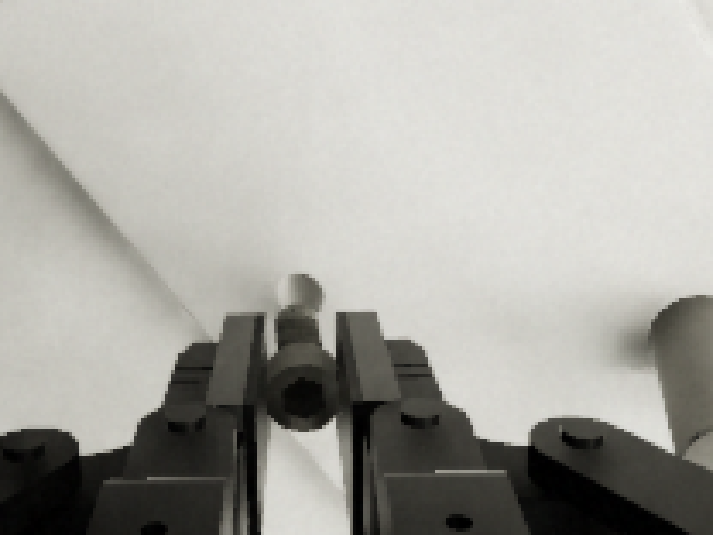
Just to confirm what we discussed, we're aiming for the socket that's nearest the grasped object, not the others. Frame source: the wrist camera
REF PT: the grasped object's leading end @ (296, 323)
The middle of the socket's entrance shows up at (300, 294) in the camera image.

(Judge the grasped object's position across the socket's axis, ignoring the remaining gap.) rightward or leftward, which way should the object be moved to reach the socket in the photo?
leftward
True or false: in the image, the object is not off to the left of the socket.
True
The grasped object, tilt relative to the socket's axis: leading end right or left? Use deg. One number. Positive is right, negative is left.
-10.9
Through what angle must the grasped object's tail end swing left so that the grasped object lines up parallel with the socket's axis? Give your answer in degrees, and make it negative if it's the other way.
10.9
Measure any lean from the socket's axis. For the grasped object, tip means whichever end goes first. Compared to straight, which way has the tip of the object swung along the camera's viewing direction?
Away from the camera
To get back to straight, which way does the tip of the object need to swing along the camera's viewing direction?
Toward the camera
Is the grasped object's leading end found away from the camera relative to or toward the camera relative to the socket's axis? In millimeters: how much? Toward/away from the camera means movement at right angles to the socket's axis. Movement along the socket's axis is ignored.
2.4 mm away
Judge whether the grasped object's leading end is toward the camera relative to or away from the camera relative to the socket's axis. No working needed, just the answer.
Away
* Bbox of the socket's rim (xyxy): [277, 274, 323, 314]
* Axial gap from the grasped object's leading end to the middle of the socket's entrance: 5.9 mm
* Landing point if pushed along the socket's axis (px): (303, 307)
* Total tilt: 15.3 degrees
